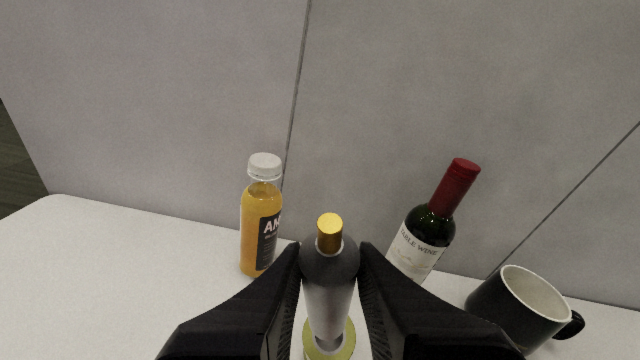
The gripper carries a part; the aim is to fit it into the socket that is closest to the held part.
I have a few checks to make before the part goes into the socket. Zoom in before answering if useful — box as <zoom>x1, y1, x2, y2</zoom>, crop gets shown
<zoom>260, 220, 400, 360</zoom>
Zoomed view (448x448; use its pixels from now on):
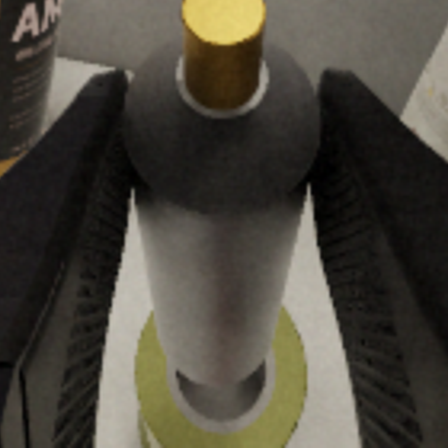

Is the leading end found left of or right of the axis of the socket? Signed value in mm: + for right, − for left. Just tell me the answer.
-3.5

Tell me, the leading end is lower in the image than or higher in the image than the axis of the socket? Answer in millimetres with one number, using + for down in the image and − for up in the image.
6.6

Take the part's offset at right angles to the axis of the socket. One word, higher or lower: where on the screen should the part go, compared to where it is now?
higher

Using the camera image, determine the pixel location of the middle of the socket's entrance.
[220, 365]

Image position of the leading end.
[215, 316]

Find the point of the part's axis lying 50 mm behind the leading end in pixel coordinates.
[217, 238]

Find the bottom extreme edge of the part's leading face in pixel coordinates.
[216, 387]

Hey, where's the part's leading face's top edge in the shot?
[214, 252]

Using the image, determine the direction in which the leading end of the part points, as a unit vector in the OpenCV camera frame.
[0.01, 0.71, 0.70]

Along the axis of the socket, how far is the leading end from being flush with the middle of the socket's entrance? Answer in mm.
Hard to tell from nearly end-on: about 68 to 97 mm. A side view would help.

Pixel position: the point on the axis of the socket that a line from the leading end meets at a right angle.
[229, 285]

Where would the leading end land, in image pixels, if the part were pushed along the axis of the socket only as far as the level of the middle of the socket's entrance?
[210, 390]
